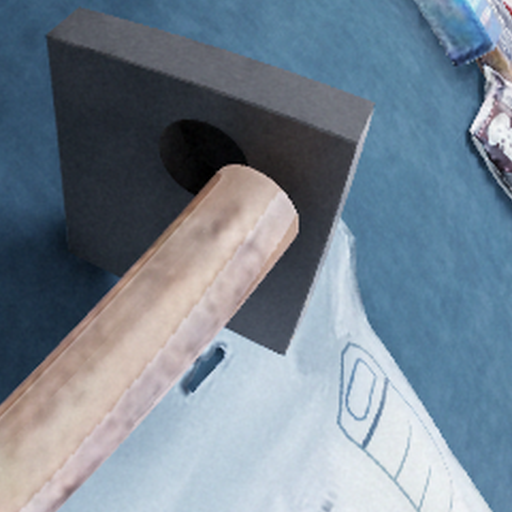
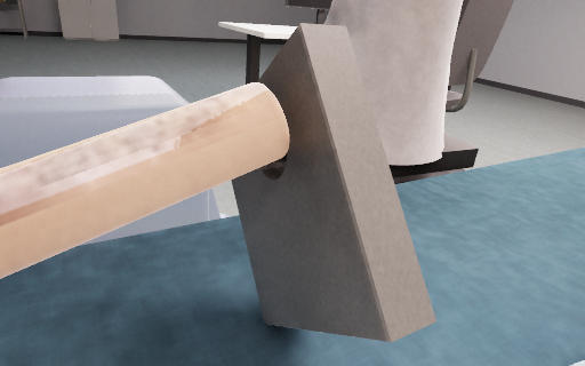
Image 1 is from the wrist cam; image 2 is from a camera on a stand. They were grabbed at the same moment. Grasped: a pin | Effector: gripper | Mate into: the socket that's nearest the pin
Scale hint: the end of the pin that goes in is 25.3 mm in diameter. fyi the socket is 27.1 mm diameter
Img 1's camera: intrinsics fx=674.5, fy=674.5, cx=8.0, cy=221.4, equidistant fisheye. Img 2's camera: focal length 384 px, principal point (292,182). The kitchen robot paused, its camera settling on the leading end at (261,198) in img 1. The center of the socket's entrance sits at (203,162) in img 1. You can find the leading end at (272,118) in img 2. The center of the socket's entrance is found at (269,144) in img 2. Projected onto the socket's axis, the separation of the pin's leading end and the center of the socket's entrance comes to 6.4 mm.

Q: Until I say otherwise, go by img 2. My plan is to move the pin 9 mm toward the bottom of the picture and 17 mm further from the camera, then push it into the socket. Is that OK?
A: No. Swing the pin's back end 15.5° toward the top of the picture and 6.1° nearer to the camera, pivoting on its leading end. Then make that move, and slide it straight in.
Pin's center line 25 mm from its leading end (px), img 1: (201,270)
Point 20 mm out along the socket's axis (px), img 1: (168,209)
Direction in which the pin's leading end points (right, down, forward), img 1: [0.70, -0.69, 0.21]
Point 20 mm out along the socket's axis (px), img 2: (217,149)
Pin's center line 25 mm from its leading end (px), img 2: (200,146)
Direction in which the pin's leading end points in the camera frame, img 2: [0.86, -0.39, 0.34]
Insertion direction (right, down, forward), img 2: [0.87, -0.14, 0.48]
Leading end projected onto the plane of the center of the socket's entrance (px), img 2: (290,117)
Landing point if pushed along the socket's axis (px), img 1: (270,182)

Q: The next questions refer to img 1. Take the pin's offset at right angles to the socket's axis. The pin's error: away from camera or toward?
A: Toward the camera.

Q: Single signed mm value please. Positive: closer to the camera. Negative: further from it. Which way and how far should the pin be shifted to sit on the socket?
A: -8
